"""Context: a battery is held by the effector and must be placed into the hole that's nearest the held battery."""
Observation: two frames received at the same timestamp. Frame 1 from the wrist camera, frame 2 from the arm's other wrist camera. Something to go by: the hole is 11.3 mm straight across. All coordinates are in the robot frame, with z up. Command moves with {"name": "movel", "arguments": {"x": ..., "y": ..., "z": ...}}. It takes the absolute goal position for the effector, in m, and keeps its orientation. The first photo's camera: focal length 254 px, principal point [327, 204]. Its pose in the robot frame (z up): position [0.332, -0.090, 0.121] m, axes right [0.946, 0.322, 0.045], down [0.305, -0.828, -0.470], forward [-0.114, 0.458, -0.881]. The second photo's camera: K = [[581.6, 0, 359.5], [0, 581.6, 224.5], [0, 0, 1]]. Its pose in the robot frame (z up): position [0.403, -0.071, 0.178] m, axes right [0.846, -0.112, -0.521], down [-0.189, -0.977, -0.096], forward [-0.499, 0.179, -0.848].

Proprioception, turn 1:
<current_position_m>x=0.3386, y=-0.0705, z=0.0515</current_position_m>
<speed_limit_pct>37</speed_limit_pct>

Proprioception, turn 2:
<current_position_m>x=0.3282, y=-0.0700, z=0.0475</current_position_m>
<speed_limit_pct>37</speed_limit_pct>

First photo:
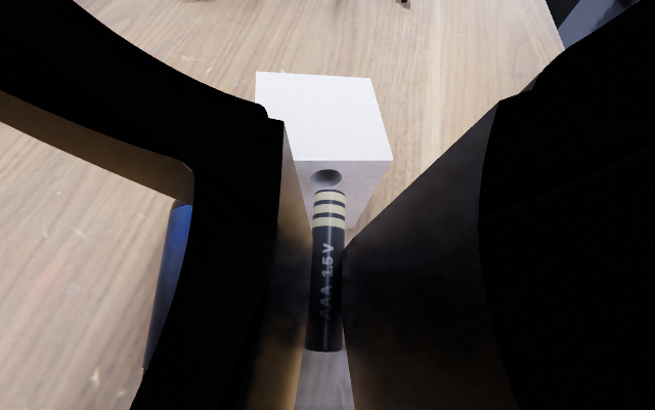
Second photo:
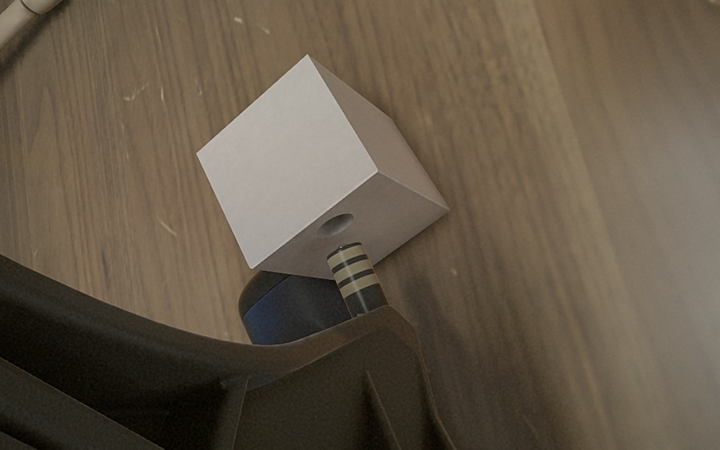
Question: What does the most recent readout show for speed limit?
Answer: 37%
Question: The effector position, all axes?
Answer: x=0.3282, y=-0.0700, z=0.0475
